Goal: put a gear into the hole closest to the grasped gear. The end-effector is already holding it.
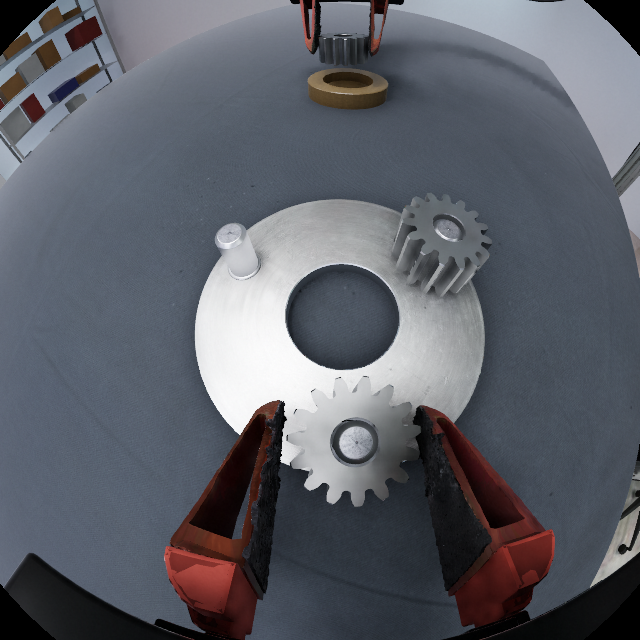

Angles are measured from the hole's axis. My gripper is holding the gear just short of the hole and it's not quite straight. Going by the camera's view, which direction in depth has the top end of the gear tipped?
Away from the camera
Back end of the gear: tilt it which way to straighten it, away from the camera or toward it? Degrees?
Toward the camera, 3.1°
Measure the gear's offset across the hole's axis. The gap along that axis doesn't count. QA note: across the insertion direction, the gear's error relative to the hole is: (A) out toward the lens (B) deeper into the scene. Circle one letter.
A
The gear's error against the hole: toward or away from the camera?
Toward
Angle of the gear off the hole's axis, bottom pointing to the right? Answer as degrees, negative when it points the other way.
+2.3
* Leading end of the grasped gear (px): (343,60)
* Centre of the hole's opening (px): (348,79)
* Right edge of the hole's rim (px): (373,81)
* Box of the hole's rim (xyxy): [322, 71, 373, 88]
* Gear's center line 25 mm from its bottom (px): (343,35)
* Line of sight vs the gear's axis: 76.2°
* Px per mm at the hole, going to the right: 1.1
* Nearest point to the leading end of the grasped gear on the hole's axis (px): (348,57)
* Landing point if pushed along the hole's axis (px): (343,82)
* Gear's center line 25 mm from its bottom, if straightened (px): (344,35)
